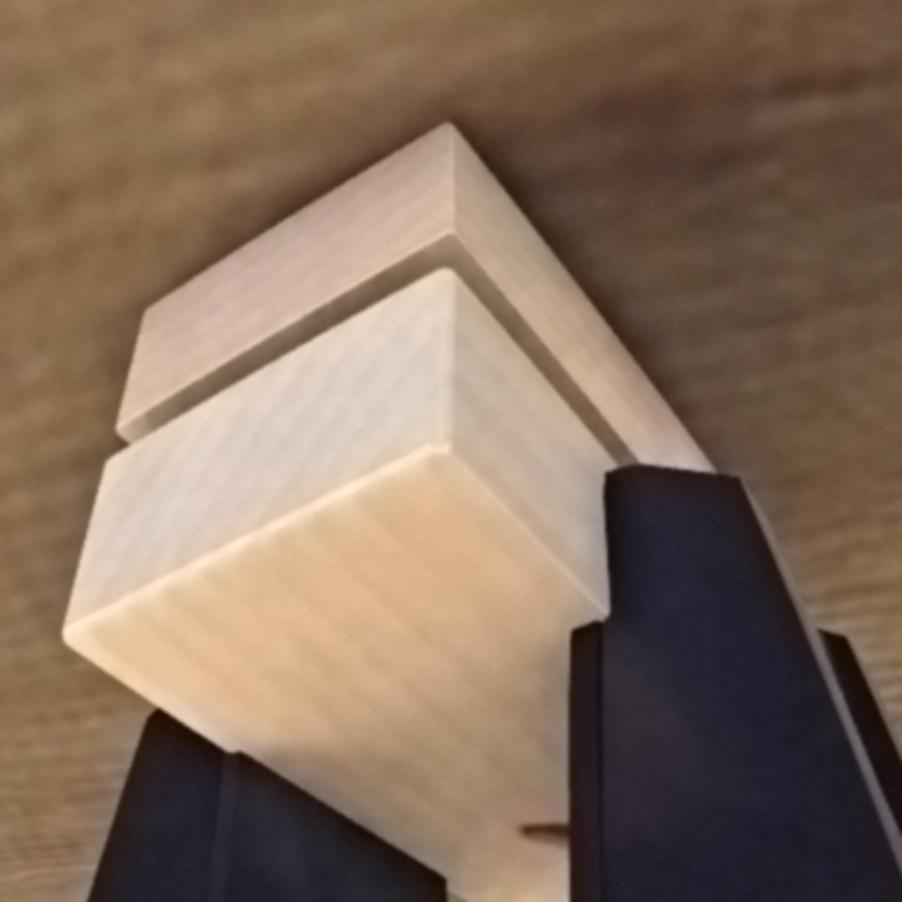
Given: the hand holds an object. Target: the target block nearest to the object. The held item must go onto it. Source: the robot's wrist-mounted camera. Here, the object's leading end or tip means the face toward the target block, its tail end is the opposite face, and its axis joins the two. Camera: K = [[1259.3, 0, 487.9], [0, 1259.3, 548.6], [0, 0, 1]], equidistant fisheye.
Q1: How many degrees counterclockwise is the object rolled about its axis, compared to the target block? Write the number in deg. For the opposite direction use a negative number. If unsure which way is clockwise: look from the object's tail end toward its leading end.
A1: 0
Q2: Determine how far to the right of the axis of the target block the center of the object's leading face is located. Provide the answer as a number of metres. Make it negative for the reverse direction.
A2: 0.000
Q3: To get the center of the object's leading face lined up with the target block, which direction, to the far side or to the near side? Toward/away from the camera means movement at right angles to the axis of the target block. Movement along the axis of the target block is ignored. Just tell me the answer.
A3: Far side
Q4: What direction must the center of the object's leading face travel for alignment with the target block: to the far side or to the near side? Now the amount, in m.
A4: Far side, 0.002 m
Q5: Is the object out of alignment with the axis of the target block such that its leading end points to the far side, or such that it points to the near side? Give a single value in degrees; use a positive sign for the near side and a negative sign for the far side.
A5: 0
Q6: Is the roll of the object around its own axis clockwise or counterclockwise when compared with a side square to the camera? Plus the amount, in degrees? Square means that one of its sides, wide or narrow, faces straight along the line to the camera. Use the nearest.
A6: Counterclockwise, 32°
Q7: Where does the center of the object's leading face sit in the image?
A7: (516,607)
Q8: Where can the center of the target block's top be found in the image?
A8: (509,573)
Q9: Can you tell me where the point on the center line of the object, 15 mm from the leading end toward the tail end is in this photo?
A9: (521,777)
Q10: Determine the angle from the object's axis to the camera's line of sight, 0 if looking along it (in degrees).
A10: 52°
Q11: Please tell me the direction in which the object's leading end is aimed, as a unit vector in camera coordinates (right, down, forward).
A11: [-0.01, -0.76, 0.65]
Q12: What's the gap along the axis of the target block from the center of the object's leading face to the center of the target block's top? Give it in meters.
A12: 0.005 m
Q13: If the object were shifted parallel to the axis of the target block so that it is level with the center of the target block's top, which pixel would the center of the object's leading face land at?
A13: (513,557)
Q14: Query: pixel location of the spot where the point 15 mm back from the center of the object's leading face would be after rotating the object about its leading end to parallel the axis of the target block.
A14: (526,776)
